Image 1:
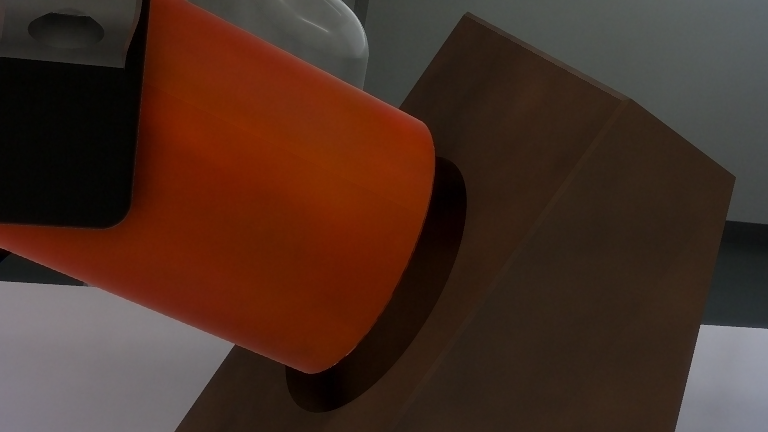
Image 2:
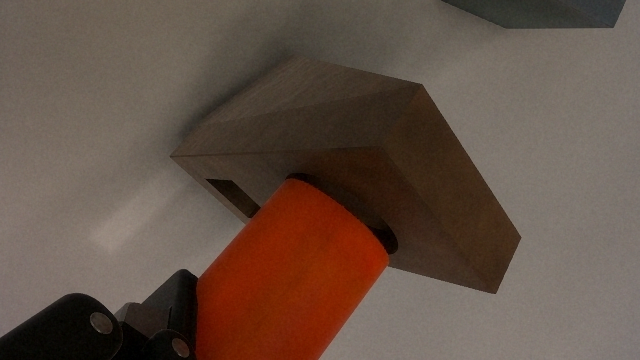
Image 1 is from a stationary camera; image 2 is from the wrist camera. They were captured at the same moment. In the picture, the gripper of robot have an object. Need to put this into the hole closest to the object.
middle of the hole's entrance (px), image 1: (371, 280)
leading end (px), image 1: (359, 244)
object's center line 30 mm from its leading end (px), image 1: (195, 169)
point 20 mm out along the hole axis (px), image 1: (272, 222)
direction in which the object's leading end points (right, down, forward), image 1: [0.84, 0.40, 0.36]
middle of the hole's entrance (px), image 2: (339, 215)
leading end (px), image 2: (335, 222)
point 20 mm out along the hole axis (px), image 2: (308, 261)
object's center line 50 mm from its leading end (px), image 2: (237, 343)
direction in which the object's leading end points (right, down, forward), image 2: [0.62, -0.73, 0.29]
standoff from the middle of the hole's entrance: 4.3 mm
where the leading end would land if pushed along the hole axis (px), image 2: (342, 212)
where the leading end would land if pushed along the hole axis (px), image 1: (379, 257)
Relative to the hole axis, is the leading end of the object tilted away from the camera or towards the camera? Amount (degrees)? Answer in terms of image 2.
towards, 4°
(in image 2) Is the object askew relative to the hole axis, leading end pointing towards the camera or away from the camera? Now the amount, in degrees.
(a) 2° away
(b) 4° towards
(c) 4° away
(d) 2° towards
b
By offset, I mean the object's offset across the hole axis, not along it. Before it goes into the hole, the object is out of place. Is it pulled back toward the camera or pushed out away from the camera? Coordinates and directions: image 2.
Pulled back
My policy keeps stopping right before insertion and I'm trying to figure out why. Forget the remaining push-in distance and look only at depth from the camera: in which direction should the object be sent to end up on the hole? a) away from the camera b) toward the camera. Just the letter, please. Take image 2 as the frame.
a
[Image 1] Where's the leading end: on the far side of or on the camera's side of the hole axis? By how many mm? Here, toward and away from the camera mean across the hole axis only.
far side, 1.7 mm
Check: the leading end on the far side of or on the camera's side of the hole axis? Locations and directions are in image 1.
far side
